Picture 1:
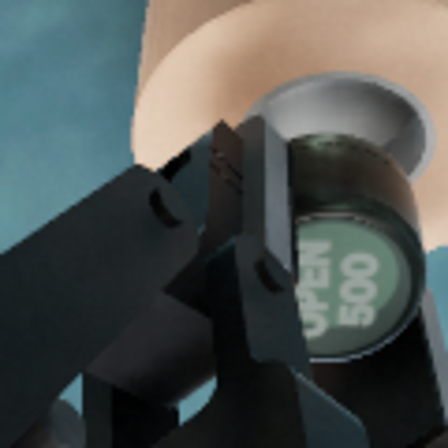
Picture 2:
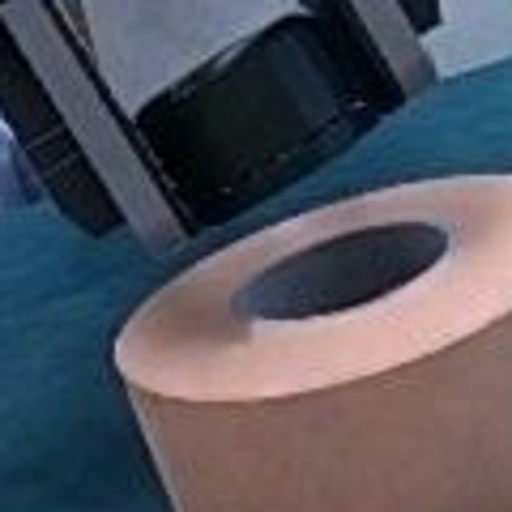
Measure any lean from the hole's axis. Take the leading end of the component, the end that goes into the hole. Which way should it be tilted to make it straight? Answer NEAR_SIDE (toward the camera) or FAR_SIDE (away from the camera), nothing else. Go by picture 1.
NEAR_SIDE
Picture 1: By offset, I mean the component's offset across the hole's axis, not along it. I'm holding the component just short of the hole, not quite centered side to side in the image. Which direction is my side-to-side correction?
Rightward.
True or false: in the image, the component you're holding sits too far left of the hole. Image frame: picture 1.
True
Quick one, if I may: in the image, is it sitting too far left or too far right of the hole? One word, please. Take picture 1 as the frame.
left
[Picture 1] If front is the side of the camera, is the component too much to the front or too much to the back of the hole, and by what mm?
Too much to the front, 2 mm.
